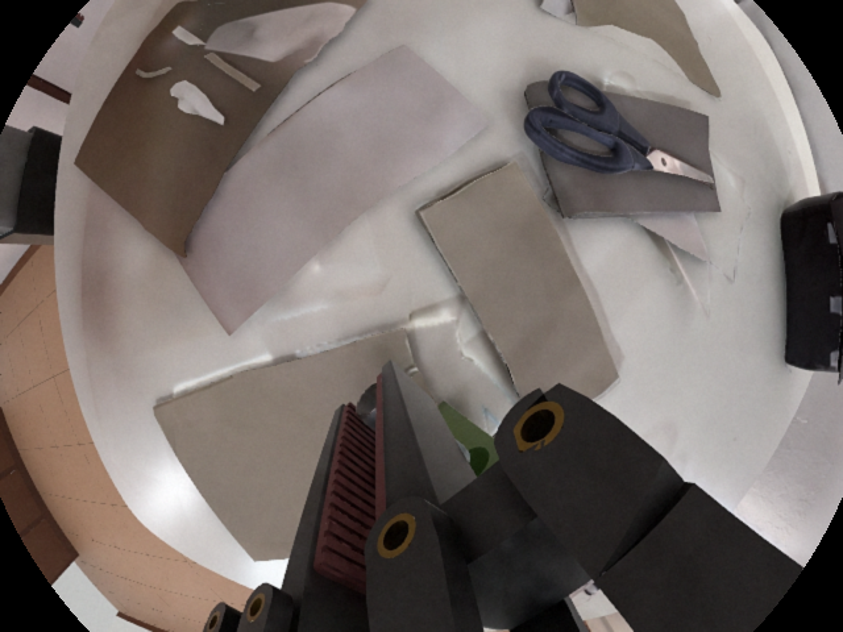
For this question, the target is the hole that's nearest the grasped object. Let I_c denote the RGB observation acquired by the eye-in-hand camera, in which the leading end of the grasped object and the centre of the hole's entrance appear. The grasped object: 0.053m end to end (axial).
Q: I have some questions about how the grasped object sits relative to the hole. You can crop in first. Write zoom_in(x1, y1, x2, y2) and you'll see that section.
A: zoom_in(380, 380, 520, 520)
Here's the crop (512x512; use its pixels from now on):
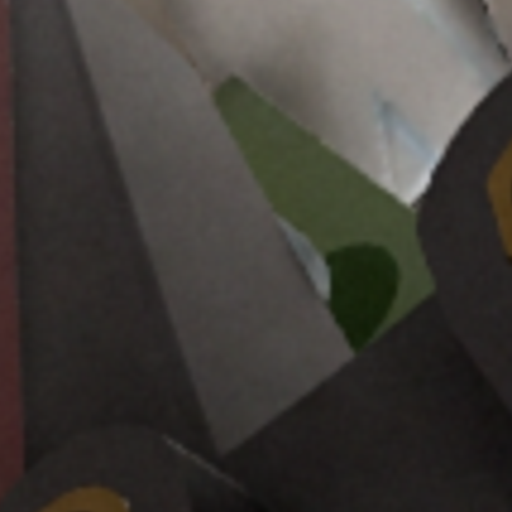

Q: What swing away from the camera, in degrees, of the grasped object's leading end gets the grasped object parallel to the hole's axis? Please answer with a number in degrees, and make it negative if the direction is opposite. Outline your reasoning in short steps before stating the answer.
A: If it were straight, the grasped object would be seen about 57° from end-on
It's seen about 43° from end-on
Its rear end leans 57 - 43 = 14° toward the camera, so its leading end points away from the camera
Answer: -14

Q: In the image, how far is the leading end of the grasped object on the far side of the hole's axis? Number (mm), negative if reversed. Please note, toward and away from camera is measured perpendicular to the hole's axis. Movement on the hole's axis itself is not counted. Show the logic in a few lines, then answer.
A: Leading end at (282, 301), hole at (320, 314)
Gap along the axis ≈ 2.2 mm
Pushed straight in, it lands at (293, 312)
Its miss has a component of 19.6 px away from the camera
Scale that way ≈ 4.64 px/mm
Offset = 19.6 / 4.64 = 4.2 mm
Answer: 4.2

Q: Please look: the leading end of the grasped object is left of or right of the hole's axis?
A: left

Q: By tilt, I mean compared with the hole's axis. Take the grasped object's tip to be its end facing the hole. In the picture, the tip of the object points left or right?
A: right

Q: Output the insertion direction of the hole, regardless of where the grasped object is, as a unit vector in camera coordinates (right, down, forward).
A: [0.61, 0.78, 0.15]
